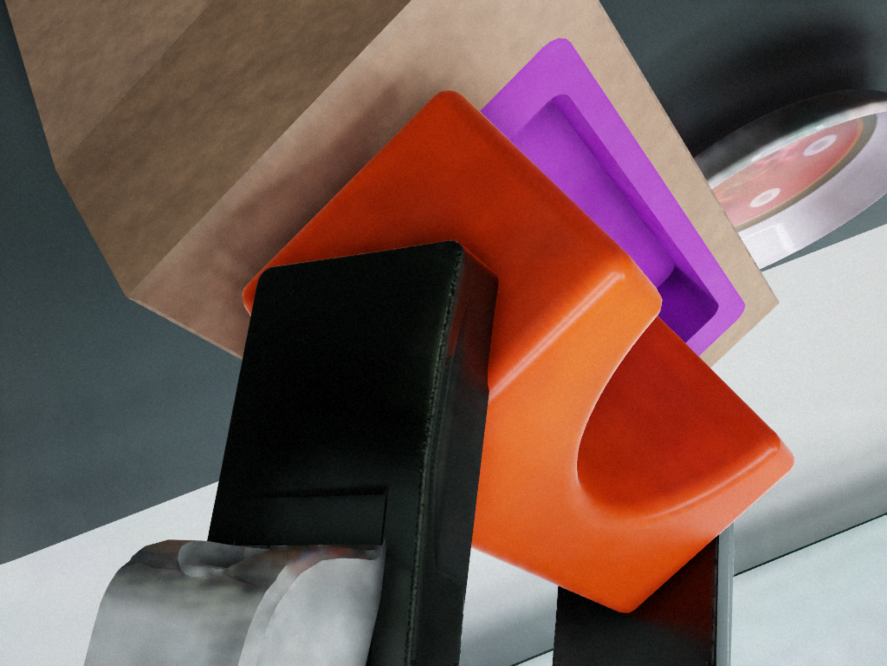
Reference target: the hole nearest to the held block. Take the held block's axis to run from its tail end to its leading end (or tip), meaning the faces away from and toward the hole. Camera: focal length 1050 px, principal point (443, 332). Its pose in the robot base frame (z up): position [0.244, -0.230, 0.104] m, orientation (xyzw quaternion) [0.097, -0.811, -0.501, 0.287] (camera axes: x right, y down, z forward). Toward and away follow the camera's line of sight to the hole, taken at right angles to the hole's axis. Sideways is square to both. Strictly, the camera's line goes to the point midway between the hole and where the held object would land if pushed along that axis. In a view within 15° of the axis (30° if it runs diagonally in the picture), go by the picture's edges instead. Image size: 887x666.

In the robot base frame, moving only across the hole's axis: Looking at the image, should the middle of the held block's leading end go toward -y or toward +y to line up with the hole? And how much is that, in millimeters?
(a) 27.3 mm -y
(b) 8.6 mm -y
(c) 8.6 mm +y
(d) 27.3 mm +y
c

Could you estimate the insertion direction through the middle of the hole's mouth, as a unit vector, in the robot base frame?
[0.00, 0.38, -0.92]

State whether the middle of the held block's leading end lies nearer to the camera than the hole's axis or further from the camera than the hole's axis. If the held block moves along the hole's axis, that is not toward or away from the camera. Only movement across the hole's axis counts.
nearer

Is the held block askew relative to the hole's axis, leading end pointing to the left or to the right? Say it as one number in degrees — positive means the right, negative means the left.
1

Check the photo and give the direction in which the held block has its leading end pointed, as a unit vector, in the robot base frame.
[-0.01, 0.38, -0.93]
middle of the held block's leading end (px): (480, 306)
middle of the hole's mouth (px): (566, 304)
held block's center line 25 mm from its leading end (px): (604, 452)
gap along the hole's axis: 8.0 mm
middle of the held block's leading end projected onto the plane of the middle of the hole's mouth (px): (446, 268)
